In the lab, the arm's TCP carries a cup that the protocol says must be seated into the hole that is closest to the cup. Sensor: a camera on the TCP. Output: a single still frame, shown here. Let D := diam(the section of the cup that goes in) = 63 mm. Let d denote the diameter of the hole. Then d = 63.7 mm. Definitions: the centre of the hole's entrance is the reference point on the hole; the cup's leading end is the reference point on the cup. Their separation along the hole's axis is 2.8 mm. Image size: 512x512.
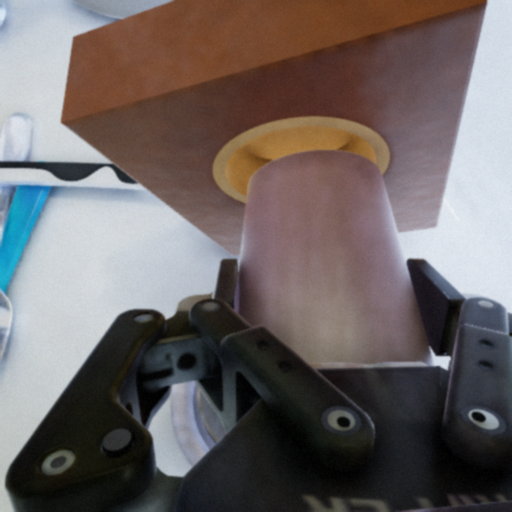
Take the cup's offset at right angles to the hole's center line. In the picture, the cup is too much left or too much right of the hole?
Too much right
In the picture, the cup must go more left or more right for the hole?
More left
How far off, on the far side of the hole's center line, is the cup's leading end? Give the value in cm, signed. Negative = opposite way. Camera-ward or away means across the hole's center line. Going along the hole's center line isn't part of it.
+0.4
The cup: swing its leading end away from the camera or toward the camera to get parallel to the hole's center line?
away
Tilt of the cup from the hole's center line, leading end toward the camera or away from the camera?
toward
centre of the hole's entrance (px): x=299, y=172
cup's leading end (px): x=312, y=181
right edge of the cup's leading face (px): x=379, y=175
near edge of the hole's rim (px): x=294, y=127
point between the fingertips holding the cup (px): x=318, y=273
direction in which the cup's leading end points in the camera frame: [-0.03, -0.96, 0.27]
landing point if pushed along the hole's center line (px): x=312, y=175
